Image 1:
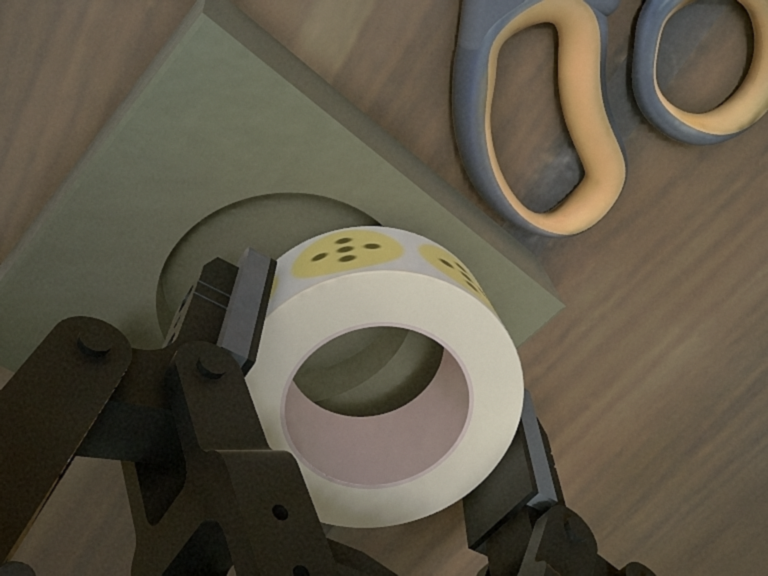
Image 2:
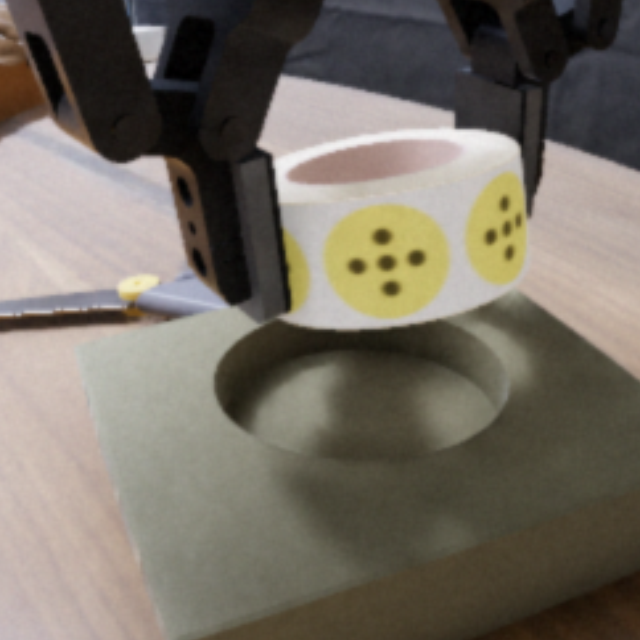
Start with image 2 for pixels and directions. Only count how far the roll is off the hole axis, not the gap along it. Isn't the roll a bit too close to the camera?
No

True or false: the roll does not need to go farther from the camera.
True

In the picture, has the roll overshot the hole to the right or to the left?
It has overshot to the right.

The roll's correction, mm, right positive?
-7.1 mm

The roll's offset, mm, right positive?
7.1 mm

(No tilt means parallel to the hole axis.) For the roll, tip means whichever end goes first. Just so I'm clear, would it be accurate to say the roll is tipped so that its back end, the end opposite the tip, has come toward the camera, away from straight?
No

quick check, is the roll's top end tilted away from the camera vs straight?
yes

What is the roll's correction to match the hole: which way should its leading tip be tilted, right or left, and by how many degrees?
Left, 10 degrees
